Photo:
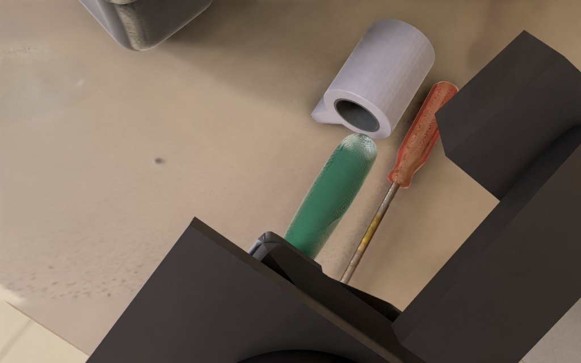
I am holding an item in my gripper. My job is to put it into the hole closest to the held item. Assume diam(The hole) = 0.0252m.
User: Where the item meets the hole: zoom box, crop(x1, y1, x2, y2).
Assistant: crop(250, 60, 500, 310)
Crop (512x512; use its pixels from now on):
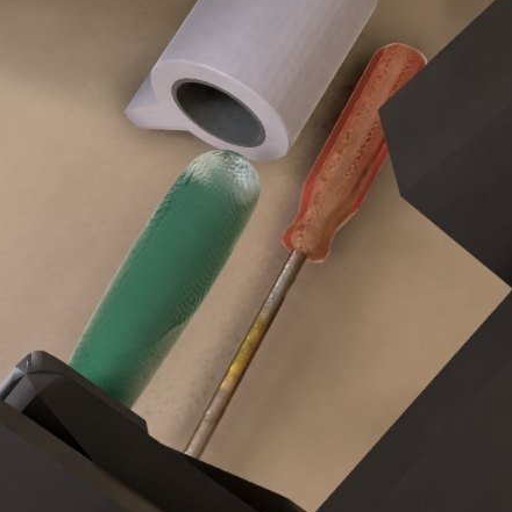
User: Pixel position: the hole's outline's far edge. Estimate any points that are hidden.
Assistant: (208, 131)
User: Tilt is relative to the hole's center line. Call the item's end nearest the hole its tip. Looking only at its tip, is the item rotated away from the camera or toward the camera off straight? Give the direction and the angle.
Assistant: Away from the camera, 6°
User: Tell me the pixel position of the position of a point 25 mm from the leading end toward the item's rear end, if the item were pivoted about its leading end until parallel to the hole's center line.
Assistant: (189, 238)
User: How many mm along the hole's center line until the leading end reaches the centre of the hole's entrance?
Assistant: 8 mm
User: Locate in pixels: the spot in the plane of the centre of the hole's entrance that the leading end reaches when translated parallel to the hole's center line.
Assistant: (253, 135)
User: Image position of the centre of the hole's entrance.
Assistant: (217, 114)
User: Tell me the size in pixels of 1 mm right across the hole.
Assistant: 3.9
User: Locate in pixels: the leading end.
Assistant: (238, 159)
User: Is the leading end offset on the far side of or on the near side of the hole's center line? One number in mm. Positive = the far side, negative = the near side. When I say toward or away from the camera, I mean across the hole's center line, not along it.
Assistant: 0
